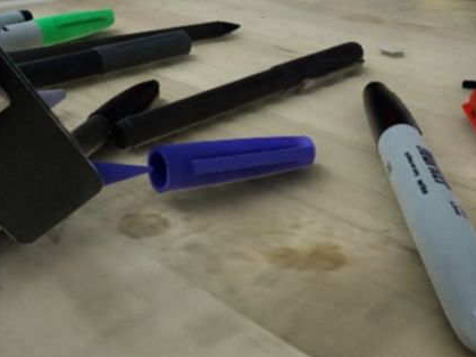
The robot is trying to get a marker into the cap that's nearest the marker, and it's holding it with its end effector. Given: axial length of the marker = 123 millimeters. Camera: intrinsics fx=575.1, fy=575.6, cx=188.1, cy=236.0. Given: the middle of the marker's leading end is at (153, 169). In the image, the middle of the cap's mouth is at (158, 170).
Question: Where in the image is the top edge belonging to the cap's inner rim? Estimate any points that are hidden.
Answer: (155, 151)
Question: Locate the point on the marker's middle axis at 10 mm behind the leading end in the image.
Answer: (112, 173)
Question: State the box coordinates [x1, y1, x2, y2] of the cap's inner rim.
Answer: [149, 151, 167, 188]
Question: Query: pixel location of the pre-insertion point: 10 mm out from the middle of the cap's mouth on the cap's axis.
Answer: (121, 174)
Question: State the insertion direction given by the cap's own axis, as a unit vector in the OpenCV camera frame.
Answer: [0.86, -0.17, 0.48]
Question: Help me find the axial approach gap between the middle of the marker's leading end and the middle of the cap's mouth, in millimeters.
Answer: 4.5 mm
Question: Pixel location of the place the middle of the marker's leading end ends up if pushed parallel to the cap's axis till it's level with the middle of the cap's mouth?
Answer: (169, 166)
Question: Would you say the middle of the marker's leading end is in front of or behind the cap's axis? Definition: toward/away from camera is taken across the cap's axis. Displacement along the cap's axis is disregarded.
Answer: In front
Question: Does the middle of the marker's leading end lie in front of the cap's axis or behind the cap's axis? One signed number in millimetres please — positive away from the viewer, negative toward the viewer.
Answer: -6.4
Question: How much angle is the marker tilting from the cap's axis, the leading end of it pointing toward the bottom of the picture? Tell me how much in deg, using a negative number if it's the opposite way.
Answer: 1
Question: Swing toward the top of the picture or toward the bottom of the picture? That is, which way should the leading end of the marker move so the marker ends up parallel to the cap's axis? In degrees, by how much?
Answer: Up, 1 degree
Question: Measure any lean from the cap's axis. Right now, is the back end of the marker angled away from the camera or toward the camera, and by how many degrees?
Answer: Away from the camera, 7 degrees
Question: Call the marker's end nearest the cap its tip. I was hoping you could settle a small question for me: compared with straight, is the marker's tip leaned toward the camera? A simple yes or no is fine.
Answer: Yes
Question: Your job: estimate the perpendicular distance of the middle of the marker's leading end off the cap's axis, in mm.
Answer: 6.4 mm
